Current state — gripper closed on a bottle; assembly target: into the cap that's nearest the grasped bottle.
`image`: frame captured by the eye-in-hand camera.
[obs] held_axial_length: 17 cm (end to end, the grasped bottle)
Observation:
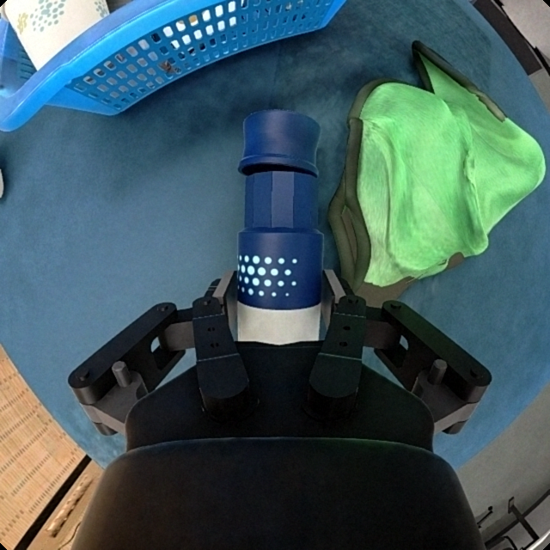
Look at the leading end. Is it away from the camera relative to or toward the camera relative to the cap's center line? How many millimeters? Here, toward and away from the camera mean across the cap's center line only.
Unclear from this view: somewhere between 12 mm toward and 1 mm toward. I'd look again from closer, or from another side.
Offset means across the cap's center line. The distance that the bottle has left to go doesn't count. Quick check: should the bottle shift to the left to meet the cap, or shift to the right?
It should shift to the left.
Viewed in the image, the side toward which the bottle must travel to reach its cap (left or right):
Left
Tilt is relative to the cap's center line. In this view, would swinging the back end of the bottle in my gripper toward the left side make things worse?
No
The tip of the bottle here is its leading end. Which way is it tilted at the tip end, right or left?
left
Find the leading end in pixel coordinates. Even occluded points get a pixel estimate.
(281, 179)
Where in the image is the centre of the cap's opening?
(277, 174)
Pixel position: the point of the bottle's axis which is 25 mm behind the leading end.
(280, 222)
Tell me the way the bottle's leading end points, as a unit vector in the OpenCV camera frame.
[0.02, -0.99, -0.15]
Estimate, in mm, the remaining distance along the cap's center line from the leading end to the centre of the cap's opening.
4 mm
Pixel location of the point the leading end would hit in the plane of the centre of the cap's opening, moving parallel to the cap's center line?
(282, 172)
